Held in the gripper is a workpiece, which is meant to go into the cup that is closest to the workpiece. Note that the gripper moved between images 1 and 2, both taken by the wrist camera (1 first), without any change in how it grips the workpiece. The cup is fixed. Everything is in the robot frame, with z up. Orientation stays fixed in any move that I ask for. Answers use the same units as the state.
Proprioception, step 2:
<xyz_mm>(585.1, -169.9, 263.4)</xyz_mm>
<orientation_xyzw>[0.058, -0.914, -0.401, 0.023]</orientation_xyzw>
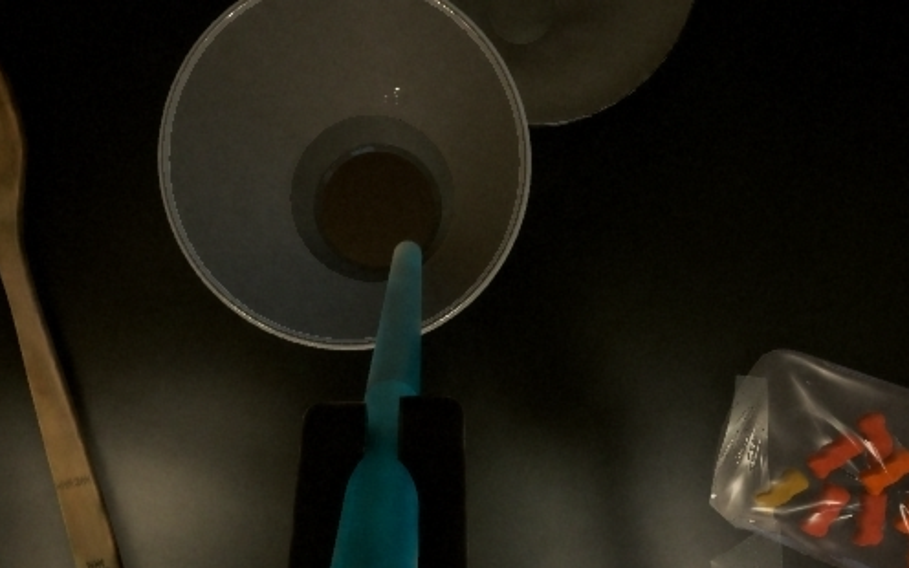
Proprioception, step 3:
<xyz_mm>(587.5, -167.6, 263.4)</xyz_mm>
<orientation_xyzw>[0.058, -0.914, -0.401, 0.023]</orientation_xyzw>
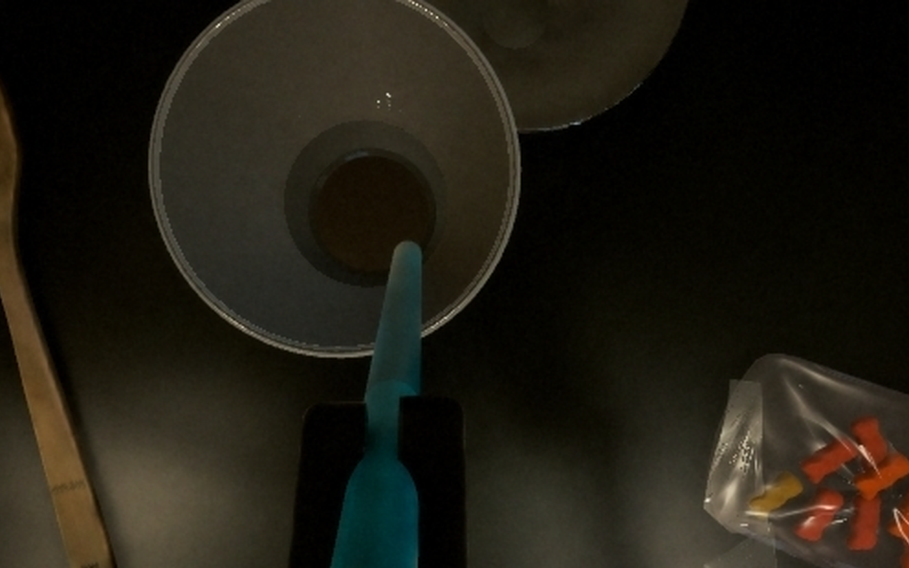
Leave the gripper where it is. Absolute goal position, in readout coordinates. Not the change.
(587.5, -167.6, 263.4)
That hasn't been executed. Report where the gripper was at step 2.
(585.1, -169.9, 263.4)
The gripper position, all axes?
(587.5, -167.6, 263.4)
